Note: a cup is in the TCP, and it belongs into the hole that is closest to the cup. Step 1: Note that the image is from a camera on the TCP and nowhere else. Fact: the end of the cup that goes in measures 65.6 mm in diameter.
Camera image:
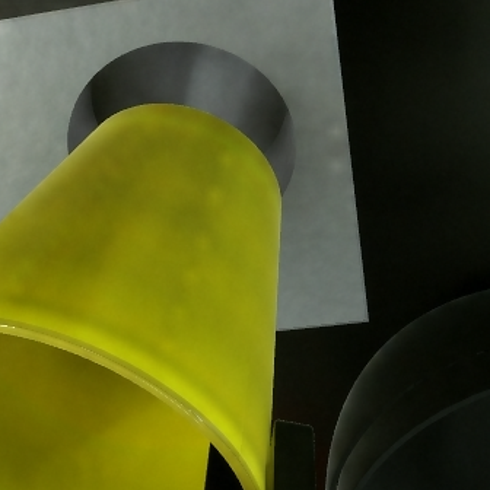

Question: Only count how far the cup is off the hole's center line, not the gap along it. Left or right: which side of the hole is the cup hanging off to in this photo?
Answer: right
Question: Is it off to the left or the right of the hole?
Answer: right
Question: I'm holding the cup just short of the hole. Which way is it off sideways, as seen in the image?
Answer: Right.
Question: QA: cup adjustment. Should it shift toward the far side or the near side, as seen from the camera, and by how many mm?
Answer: Near side, 1.9 mm
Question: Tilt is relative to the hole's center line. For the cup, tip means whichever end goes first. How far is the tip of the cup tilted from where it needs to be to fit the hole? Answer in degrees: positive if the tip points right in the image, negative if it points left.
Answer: +11°
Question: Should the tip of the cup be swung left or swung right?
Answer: It should be swung left.
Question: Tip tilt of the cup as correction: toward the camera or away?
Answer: As correction, the tip should be tilted 12° away from the camera.
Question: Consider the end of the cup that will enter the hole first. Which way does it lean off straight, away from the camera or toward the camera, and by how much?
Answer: Toward the camera, 12°
